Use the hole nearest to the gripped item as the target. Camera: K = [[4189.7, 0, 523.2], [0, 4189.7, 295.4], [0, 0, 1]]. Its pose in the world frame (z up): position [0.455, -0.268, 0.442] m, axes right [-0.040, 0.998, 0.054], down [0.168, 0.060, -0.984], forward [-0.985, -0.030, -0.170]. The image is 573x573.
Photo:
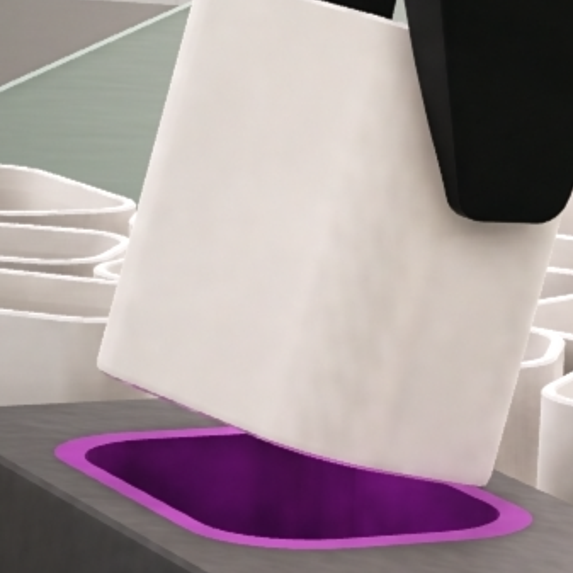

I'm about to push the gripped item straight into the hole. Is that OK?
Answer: No. Swing the gripped item's upper end 12° left and 6° to the near side, pivoting on its bottom. Turn it 12° clockwise, as seen from its upper end. Then push it straight in.
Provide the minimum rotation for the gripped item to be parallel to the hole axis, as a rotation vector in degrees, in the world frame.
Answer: [12, 7, 0]
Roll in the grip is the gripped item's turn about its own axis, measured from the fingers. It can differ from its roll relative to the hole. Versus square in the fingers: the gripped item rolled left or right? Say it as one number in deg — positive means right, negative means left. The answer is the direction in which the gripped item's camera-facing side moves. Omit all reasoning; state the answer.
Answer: +13
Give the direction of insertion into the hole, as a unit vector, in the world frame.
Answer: [0.00, 0.00, -1.00]
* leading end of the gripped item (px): (288, 428)
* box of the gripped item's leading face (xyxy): [94, 369, 487, 489]
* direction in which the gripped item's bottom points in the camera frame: [-0.26, 0.96, 0.06]
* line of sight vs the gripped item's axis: 84°
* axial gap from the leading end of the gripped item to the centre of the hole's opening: 5.7 mm
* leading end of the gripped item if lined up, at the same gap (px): (290, 427)
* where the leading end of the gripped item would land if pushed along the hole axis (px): (286, 483)
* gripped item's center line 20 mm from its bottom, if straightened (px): (297, 230)
